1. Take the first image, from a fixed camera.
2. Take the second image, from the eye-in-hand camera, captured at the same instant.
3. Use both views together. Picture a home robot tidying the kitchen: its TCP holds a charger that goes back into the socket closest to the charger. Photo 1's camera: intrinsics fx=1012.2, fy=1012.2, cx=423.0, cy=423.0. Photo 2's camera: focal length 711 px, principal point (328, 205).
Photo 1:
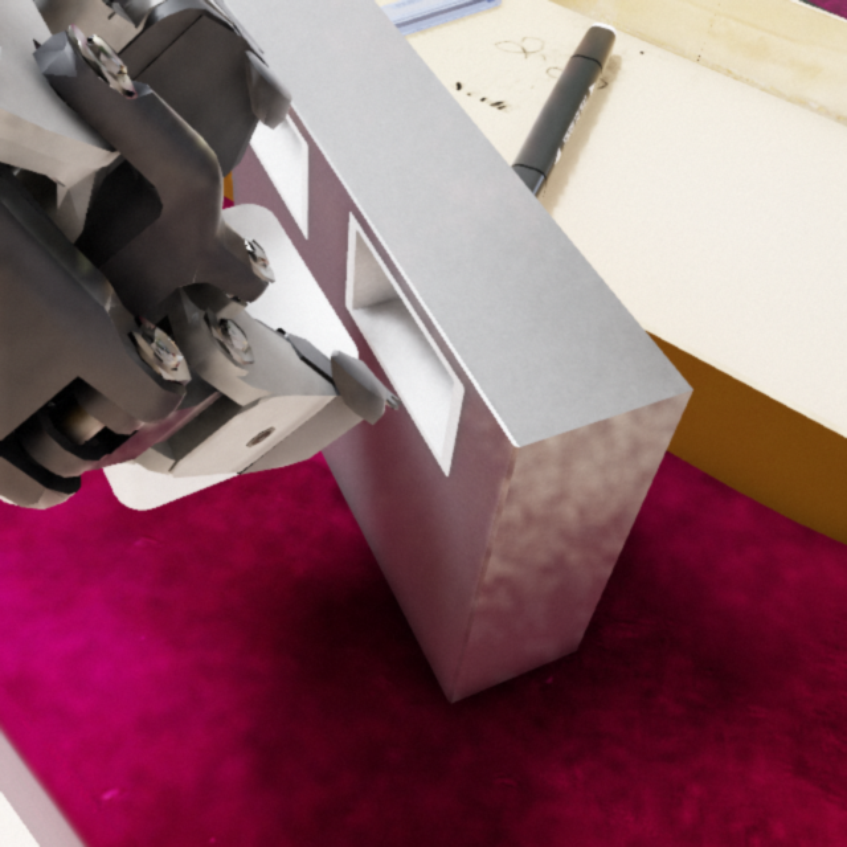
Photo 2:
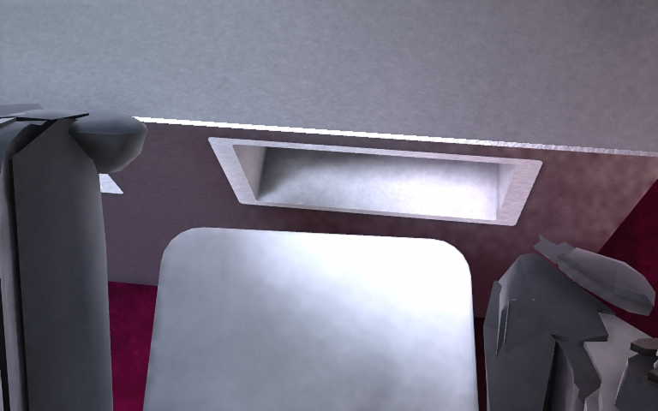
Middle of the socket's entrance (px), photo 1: (397, 341)
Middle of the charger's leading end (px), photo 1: (310, 313)
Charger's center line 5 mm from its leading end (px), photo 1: (287, 320)
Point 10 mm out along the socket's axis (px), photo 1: (352, 354)
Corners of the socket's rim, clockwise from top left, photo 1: (356, 228), (454, 381), (440, 459), (352, 309)
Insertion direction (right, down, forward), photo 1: [0.90, -0.28, 0.34]
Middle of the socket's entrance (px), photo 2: (372, 184)
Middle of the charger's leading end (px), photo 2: (314, 256)
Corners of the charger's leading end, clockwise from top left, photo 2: (177, 224), (458, 238), (426, 282), (192, 271)
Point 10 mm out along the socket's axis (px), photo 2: (366, 238)
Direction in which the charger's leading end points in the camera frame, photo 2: [0.02, -0.92, 0.39]
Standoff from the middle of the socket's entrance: 16 mm
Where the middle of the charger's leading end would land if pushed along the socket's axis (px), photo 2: (327, 164)
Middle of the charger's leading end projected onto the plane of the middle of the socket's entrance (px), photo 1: (385, 293)
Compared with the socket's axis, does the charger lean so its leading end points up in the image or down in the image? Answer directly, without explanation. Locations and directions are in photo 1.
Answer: Up
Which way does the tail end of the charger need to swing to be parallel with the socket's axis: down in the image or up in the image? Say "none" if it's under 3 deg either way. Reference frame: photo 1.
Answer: Up
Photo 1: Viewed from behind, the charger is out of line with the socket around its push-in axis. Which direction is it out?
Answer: Clockwise
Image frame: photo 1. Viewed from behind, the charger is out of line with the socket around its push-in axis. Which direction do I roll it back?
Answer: Counterclockwise
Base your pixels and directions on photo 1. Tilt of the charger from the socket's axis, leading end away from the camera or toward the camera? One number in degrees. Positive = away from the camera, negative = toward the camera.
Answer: 4
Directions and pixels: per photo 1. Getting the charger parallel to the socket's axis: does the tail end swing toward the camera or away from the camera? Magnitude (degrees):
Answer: 4 deg away
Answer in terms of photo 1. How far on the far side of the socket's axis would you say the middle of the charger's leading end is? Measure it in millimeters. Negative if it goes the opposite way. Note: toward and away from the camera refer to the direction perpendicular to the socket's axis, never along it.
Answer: 0
